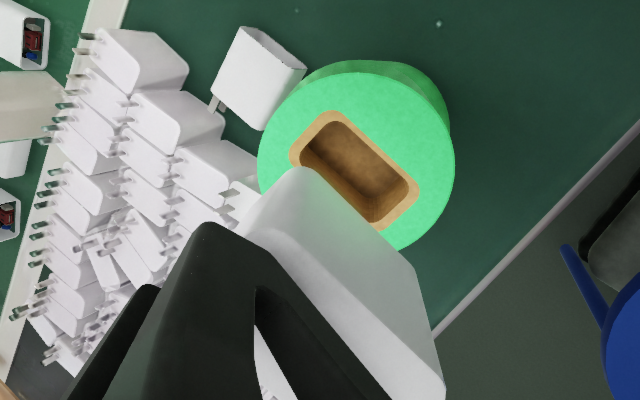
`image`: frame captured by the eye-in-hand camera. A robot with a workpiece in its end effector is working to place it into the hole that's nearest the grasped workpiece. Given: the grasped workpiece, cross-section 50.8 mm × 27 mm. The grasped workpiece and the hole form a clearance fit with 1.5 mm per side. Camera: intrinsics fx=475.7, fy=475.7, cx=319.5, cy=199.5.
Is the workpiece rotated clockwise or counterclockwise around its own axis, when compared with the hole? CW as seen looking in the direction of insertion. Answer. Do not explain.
Clockwise
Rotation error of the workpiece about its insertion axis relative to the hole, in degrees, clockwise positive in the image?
+2
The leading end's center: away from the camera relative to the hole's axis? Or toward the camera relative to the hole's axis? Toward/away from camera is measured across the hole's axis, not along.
Toward
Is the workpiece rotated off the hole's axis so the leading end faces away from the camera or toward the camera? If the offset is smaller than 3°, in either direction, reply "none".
Away
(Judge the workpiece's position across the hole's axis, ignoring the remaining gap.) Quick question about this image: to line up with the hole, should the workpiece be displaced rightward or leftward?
It should be displaced rightward.
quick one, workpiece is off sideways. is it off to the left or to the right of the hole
to the left
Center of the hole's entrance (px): [354, 173]
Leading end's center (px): [331, 249]
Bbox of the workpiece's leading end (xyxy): [237, 156, 425, 333]
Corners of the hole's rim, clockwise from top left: [334, 114], [415, 188], [372, 228], [293, 159]
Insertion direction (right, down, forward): [0.08, -0.38, 0.92]
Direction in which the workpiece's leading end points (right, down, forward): [0.08, -0.28, 0.96]
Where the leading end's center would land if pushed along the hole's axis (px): [343, 151]
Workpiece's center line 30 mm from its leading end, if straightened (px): [324, 311]
